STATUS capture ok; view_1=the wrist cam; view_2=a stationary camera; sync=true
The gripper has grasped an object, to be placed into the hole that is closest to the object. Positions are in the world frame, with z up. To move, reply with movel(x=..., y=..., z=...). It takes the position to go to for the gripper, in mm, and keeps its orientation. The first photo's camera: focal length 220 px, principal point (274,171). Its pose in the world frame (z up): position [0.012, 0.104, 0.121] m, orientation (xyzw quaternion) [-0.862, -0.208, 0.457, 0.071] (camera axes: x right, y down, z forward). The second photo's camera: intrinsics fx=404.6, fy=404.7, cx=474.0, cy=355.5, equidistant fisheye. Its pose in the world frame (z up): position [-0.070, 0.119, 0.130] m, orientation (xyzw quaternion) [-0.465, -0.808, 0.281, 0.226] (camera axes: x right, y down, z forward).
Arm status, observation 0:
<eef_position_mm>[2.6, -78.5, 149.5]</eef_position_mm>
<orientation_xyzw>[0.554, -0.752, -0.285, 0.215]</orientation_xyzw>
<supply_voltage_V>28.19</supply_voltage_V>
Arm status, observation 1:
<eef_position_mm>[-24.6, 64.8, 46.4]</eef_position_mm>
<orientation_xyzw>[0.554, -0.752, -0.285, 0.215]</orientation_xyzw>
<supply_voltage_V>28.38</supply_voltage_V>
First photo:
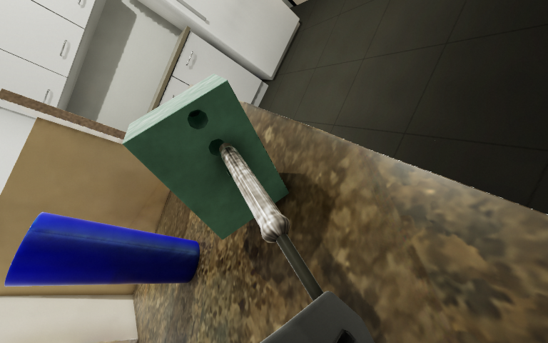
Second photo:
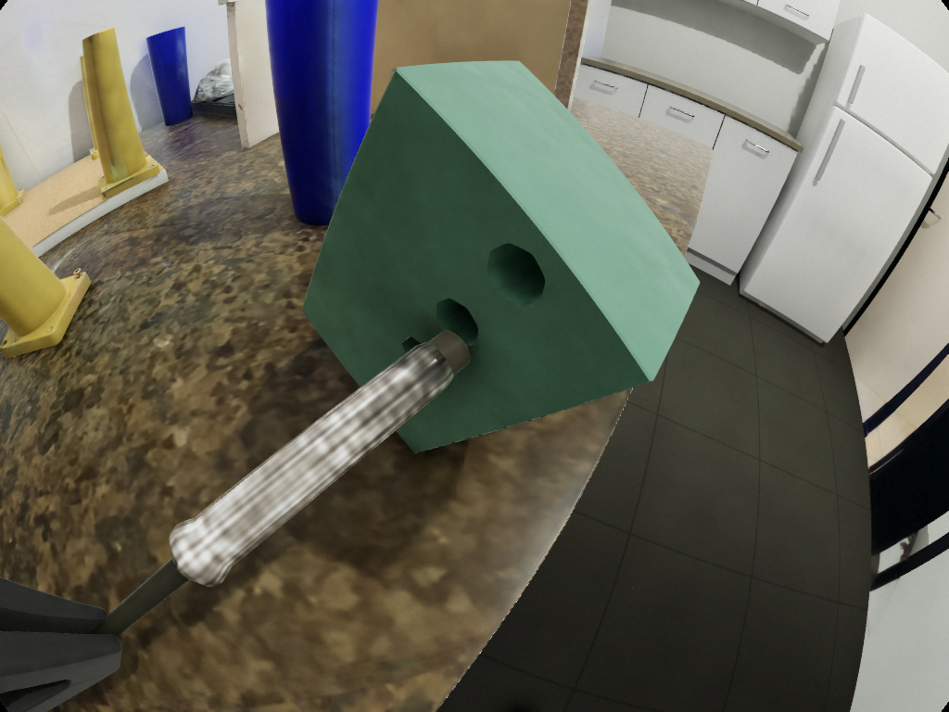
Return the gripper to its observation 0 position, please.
movel(x=2.6, y=-78.5, z=149.5)

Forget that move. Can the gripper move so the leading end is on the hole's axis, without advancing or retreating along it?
movel(x=-25.0, y=62.6, z=50.2)

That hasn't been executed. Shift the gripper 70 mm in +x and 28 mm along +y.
movel(x=45.4, y=92.8, z=46.4)
